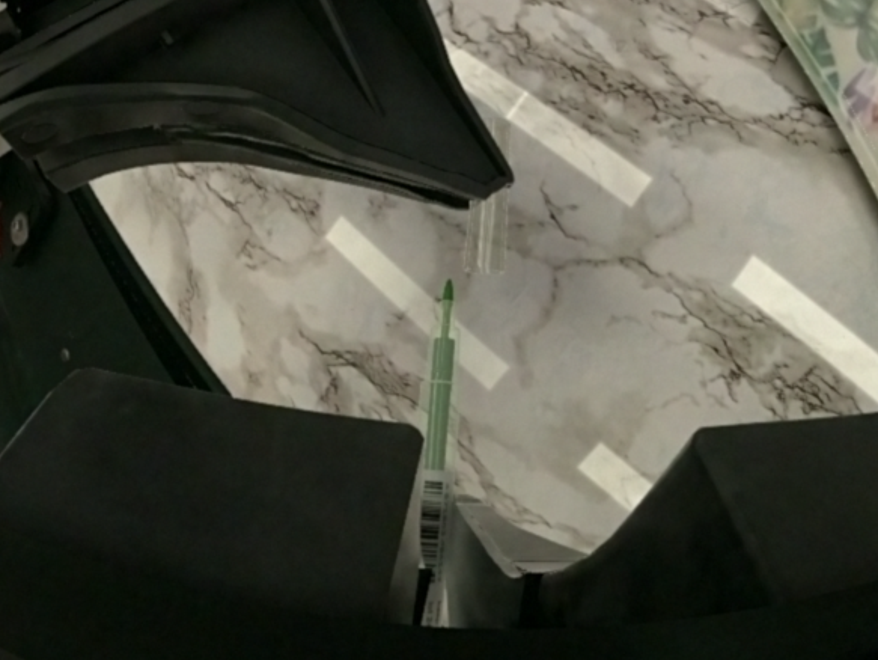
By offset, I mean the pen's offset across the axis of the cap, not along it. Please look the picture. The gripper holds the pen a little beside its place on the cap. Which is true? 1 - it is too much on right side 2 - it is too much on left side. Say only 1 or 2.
2

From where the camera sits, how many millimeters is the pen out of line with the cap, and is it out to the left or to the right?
8.5 mm, to the left

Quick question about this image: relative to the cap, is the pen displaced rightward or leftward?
It's displaced leftward.

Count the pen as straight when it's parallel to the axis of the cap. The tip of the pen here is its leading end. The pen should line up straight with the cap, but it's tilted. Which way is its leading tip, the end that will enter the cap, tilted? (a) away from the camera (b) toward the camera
a

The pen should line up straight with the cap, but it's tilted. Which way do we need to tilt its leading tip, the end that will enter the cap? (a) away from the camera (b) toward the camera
b
